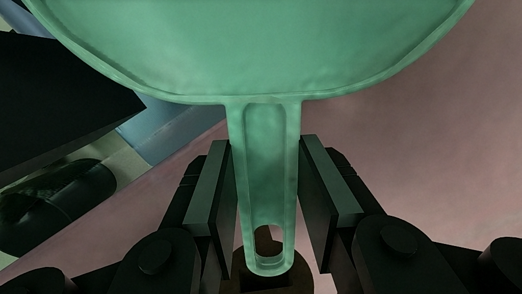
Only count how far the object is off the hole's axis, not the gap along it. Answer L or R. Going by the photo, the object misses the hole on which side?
R

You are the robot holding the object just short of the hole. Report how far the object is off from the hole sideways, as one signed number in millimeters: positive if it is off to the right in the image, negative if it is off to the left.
+2.7 mm

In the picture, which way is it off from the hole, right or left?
right

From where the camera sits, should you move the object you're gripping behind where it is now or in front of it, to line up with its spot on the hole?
Behind

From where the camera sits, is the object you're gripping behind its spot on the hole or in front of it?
In front

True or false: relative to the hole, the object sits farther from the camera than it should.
False

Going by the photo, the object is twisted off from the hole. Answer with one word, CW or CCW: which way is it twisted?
CW

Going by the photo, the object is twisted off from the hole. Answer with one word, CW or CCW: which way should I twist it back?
CCW
